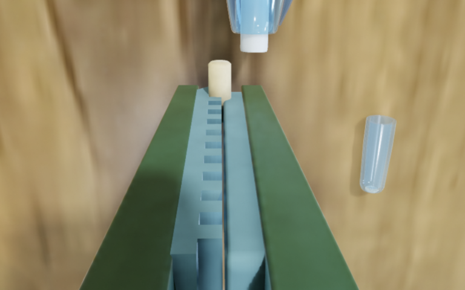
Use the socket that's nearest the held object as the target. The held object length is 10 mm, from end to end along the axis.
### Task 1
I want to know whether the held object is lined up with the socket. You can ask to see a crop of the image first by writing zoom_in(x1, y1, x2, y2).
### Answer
zoom_in(130, 10, 270, 150)
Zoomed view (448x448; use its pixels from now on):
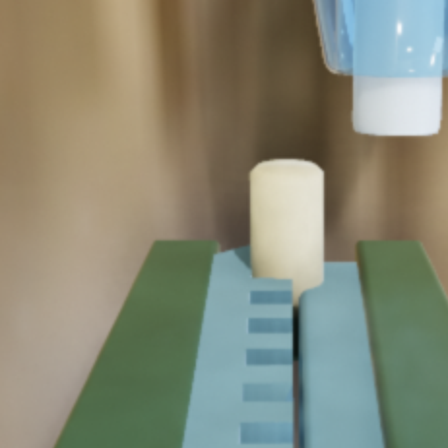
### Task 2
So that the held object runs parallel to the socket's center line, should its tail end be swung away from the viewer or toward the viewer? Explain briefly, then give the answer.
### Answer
Leading end at [286, 167]
10 mm back along its center line: [287, 359]
If it were straight, that would be at [287, 366]
The difference has a component of 5.7 px away from the viewer
At about 5.35 px/mm, that's 5.7 / 5.35 = 1.1 mm
Its tail end leans asin(1.1 / 10) = 6° that way, so its leading end points toward the viewer
=> toward
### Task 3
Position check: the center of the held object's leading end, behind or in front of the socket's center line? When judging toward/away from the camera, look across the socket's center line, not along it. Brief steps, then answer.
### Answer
Leading end at [286, 167], socket at [396, 130]
Gap along the axis ≈ 1.6 mm
Pushed straight in, it lands at [286, 134]
Its miss has a component of 4.3 px toward the viewer
Scale that way ≈ 2.49 px/mm
Offset = 4.3 / 2.49 = 1.7 mm
=> in front
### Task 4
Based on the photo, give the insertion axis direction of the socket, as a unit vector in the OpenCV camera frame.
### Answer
[0.01, -0.95, -0.31]
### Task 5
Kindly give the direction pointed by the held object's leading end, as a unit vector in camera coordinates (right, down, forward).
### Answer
[0.00, -0.91, -0.41]
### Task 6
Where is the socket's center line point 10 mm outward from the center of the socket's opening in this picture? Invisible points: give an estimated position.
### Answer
[392, 328]
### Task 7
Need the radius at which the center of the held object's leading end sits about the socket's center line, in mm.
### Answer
5.6 mm
